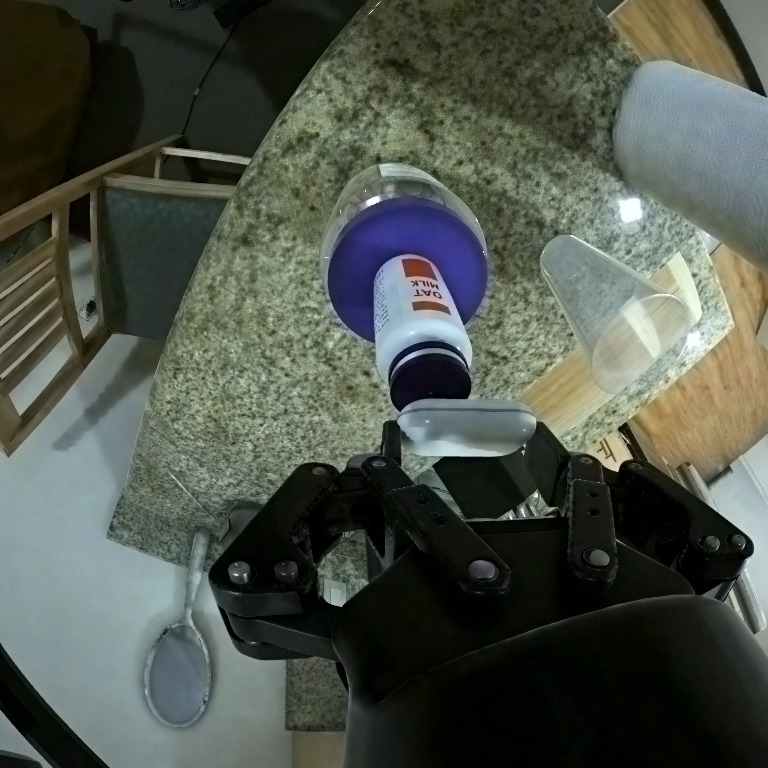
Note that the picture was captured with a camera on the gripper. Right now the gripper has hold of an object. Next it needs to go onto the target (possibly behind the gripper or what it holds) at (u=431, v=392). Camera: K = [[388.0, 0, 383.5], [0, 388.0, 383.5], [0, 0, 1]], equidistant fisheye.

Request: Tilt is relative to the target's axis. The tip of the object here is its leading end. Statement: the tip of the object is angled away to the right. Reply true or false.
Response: true

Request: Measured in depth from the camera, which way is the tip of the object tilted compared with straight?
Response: Toward the camera

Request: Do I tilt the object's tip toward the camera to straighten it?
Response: No.

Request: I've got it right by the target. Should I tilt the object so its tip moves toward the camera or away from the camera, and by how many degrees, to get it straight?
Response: Tip away from the camera, 24°

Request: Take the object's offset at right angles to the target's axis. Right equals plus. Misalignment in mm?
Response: 13 mm
